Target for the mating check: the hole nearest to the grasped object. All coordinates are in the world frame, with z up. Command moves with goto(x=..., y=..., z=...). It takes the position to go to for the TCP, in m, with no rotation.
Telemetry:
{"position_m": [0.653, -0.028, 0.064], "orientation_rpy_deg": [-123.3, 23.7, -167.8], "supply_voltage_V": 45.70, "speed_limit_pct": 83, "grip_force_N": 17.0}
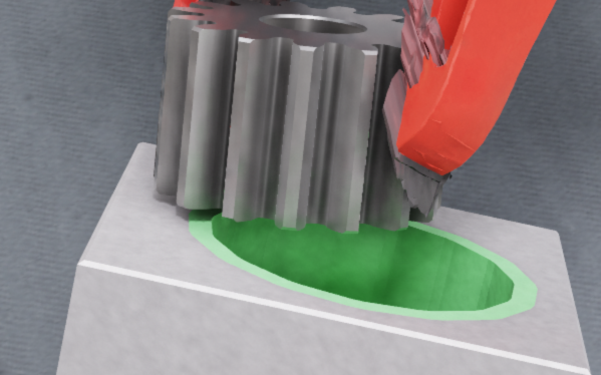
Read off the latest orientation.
[-123.3, 23.7, -167.8]
